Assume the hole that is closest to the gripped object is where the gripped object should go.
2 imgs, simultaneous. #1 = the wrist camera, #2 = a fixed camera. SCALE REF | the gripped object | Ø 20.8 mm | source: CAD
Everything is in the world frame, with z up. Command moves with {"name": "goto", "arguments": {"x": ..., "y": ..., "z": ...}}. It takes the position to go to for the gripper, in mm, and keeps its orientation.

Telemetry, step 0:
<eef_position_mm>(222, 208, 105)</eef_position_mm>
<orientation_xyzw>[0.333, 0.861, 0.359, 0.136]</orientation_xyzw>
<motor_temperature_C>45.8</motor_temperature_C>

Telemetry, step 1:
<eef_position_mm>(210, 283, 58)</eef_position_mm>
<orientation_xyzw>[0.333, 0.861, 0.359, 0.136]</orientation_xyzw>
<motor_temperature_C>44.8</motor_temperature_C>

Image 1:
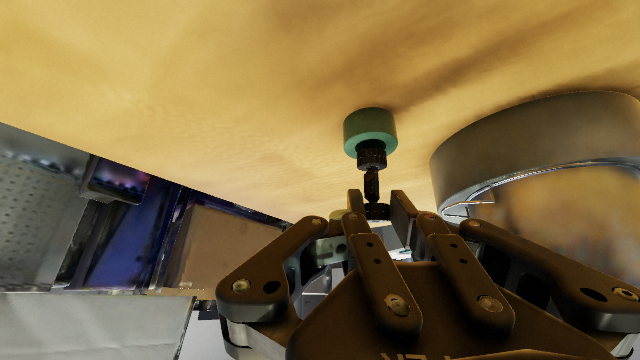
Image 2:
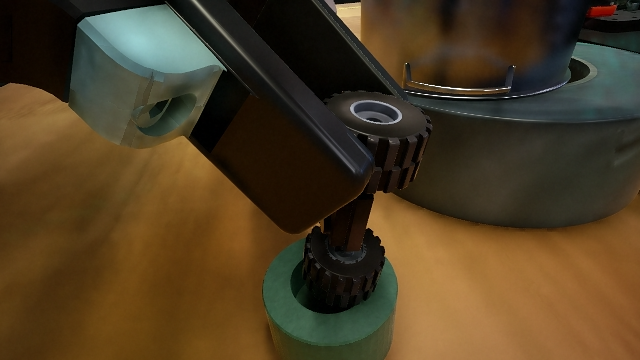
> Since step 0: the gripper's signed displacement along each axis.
(-12, 75, -47)
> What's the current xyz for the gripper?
(210, 283, 58)
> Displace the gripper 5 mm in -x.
{"name": "goto", "arguments": {"x": 205, "y": 283, "z": 58}}
